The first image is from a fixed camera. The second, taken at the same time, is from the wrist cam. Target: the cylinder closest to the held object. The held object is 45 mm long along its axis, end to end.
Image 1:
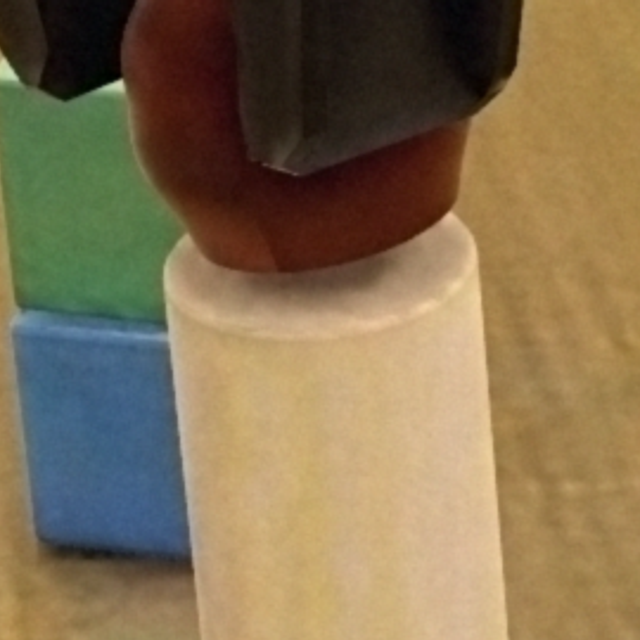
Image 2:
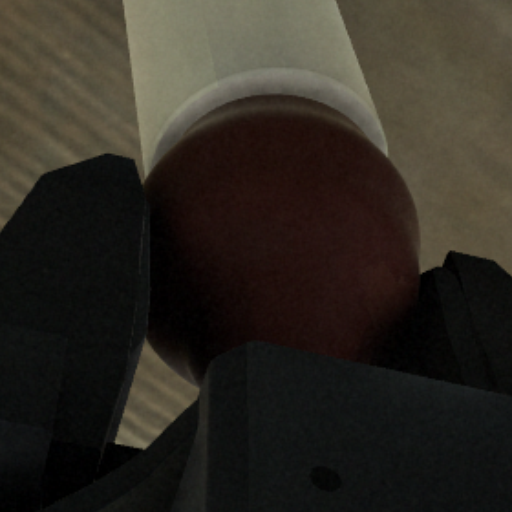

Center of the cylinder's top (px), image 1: [319, 254]
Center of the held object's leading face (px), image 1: [327, 212]
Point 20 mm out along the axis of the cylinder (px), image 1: [301, 61]
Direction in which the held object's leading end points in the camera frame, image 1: [0.21, 0.88, 0.43]
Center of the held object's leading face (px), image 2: [273, 184]
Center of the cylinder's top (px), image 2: [269, 178]
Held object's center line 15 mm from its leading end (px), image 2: [274, 266]
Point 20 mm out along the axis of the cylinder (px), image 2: [295, 284]
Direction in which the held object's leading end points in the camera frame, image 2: [0.01, -0.63, 0.78]
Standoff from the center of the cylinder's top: 3.5 mm
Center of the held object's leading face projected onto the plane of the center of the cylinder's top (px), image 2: [269, 167]
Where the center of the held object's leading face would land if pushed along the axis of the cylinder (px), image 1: [330, 246]
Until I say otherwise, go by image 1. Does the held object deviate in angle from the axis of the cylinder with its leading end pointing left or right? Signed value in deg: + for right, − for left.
7.0
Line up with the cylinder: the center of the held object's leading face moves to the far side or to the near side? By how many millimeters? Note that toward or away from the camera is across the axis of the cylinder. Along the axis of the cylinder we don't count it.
Near side, 1.3 mm
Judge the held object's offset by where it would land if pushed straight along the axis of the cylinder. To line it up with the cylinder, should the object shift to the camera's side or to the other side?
the camera's side
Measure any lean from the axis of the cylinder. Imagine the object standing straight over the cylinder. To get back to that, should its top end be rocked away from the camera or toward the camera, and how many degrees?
Toward the camera, 4.1 degrees.
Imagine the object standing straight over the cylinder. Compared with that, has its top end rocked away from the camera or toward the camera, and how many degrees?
Away from the camera, 4.1 degrees.
